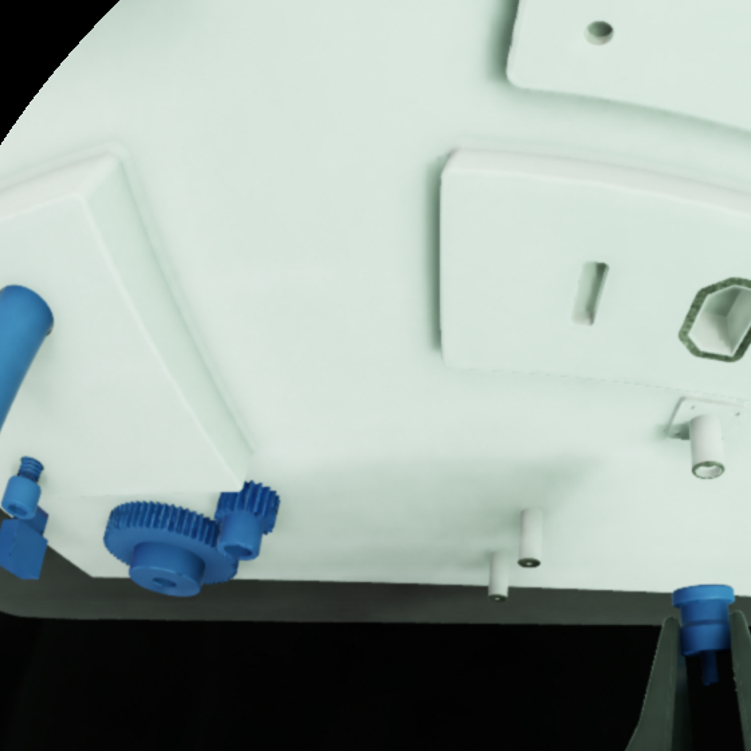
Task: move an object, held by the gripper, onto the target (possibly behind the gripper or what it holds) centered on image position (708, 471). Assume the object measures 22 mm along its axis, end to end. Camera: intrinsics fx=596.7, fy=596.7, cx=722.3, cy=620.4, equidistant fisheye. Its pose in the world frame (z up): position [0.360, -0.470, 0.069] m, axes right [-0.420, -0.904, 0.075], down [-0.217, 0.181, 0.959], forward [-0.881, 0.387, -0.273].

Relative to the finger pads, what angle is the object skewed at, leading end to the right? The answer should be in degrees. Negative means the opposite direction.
-1
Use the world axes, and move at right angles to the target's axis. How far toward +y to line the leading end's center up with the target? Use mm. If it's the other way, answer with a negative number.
-3.1
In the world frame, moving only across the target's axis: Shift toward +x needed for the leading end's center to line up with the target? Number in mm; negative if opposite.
-1.7
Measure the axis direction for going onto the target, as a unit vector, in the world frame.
[0.00, 0.00, -1.00]
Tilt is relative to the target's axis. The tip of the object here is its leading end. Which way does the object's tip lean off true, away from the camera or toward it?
Toward
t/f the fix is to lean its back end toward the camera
true
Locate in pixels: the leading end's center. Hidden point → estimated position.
(702, 589)
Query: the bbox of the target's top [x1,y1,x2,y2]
[691, 463, 725, 479]
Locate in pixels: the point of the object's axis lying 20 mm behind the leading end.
(710, 675)
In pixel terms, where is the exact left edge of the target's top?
(691, 472)
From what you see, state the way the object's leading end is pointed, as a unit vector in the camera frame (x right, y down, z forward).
[-0.09, -0.99, 0.14]
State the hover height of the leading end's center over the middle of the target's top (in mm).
31.7 mm
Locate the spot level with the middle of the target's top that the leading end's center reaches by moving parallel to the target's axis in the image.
(694, 471)
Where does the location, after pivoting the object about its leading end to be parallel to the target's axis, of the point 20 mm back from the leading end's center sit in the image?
(708, 674)
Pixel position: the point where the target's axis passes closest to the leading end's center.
(717, 589)
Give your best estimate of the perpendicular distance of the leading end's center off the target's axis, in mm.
3.5 mm
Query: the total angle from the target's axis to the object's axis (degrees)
8°
